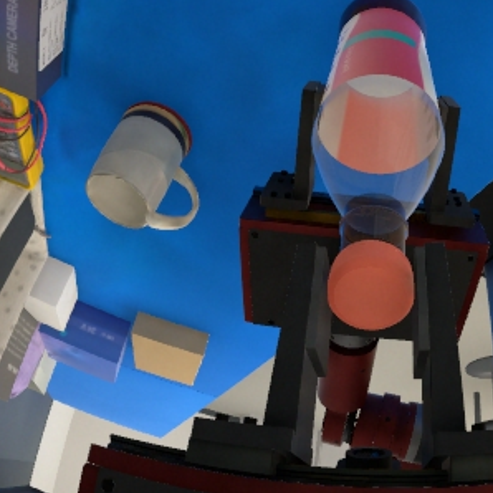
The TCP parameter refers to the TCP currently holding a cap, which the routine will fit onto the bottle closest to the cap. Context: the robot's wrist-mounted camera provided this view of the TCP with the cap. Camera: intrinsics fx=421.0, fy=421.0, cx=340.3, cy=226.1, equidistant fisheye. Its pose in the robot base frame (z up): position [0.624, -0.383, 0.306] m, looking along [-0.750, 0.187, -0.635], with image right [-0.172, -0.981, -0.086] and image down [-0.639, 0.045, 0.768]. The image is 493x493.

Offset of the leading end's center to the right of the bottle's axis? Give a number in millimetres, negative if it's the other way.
0.1

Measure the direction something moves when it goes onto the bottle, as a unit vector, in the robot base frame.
[0.00, 0.00, -1.00]

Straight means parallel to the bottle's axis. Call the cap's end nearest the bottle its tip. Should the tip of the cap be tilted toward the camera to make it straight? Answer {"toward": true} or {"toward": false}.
{"toward": true}

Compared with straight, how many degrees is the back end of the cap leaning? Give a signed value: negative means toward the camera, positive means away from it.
-25°

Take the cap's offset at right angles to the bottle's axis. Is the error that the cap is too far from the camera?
No

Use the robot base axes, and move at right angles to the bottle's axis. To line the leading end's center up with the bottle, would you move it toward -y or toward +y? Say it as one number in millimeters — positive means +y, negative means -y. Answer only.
0.7

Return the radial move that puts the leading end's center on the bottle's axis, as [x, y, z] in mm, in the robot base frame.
[-4.2, 0.7, 0.0]
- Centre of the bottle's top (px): (372, 257)
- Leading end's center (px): (371, 275)
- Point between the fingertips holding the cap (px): (371, 268)
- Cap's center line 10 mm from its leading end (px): (370, 290)
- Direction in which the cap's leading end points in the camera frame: [0.10, -0.42, 0.90]
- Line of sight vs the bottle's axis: 54°
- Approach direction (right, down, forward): [0.09, -0.77, 0.63]
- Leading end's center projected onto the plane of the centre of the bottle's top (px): (373, 251)
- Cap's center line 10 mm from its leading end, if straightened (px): (370, 298)
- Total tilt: 25°
